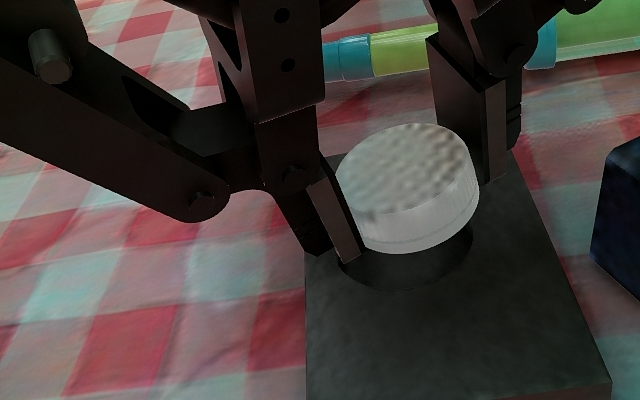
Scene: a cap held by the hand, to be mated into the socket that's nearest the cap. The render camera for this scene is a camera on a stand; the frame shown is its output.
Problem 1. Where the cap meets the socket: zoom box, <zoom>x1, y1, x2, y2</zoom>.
<zoom>280, 80, 600, 400</zoom>
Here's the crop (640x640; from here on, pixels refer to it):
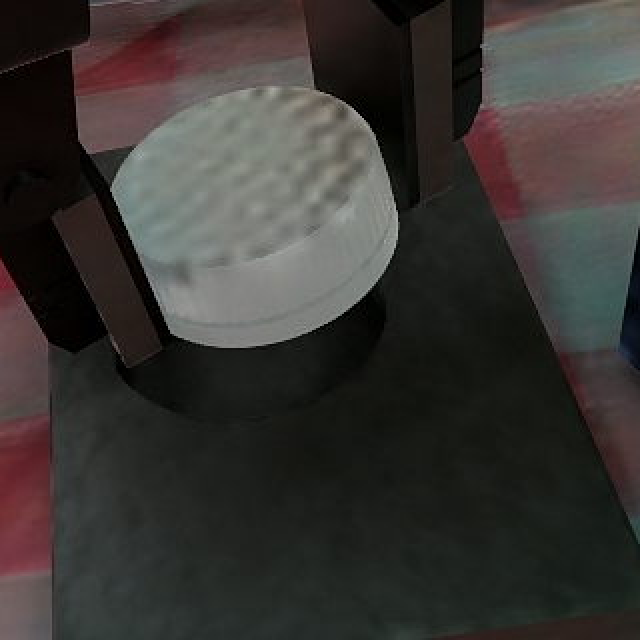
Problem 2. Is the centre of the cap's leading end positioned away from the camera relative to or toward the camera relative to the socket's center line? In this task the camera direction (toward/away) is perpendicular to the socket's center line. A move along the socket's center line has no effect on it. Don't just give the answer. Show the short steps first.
Leading end at (262, 245), socket at (242, 310)
Gap along the axis ≈ 14.7 mm
Pushed straight in, it lands at (276, 323)
Its miss has a component of 17.8 px toward the camera
Scale that way ≈ 5.01 px/mm
Offset = 17.8 / 5.01 = 3.6 mm
=> toward
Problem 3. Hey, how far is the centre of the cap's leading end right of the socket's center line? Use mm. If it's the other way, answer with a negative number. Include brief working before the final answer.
Leading end at (262, 245), socket at (242, 310)
Gap along the axis ≈ 14.7 mm
Pushed straight in, it lands at (276, 323)
Its miss has a component of 31.0 px right
Scale that way ≈ 7.16 px/mm
Offset = 31.0 / 7.16 = 4.3 mm
=> 4.3
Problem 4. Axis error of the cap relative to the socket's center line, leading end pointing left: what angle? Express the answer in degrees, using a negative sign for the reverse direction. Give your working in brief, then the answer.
Leading end at (262, 245)
10 mm back along its center line: (242, 190)
If it were straight, that would be at (252, 187)
The difference has a component of 10.0 px left
At about 7.93 px/mm, that's 10.0 / 7.93 = 1.3 mm
Its top leans asin(1.3 / 10) = 7° that way, so its leading end points right
=> -7
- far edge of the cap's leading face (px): (245, 162)
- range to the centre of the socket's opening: 18.3 cm
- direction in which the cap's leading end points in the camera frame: [0.34, 0.70, 0.63]
